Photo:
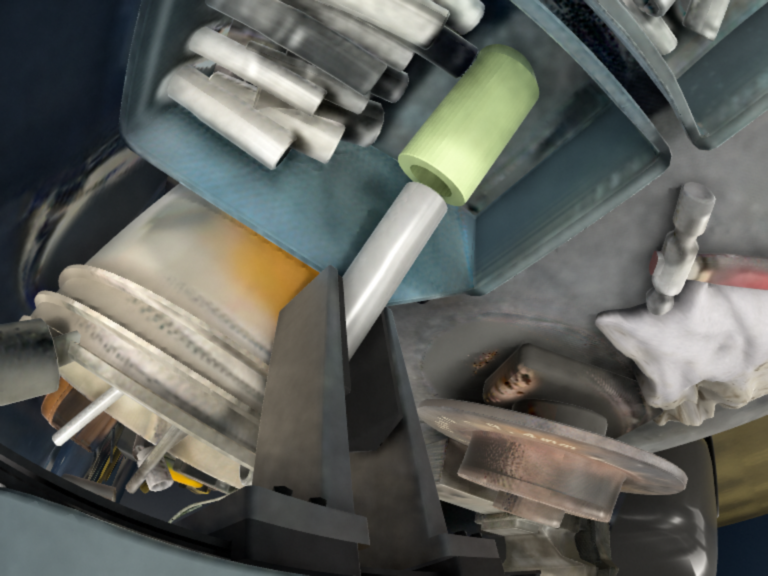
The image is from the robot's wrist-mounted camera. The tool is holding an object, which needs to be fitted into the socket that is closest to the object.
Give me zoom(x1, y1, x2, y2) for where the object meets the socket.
zoom(300, 140, 520, 360)
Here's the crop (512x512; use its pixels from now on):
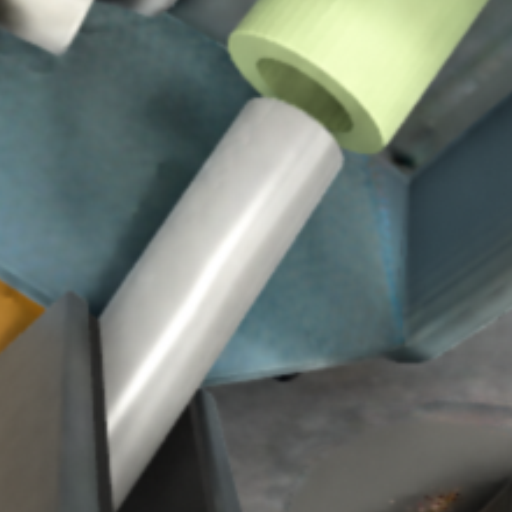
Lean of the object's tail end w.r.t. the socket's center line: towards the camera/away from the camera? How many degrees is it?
towards, 6°
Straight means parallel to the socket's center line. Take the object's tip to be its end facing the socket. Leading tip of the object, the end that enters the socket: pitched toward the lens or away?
Away
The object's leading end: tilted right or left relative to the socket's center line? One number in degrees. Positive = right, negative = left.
-2
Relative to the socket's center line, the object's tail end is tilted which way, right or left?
right
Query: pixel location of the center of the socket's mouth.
[304, 95]
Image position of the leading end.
[296, 130]
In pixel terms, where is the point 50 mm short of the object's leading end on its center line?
[129, 380]
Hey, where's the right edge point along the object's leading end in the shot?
[343, 162]
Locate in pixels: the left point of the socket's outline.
[256, 61]
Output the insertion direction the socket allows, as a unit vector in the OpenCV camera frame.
[0.58, -0.81, 0.03]
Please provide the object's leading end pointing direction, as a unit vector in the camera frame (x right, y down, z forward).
[0.54, -0.83, 0.13]
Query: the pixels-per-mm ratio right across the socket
5.9
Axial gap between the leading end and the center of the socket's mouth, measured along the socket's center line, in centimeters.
0.6 cm
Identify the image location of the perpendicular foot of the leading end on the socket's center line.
[283, 124]
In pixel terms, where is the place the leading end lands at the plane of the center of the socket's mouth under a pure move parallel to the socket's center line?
[317, 102]
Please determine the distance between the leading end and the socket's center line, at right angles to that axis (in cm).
0.3 cm
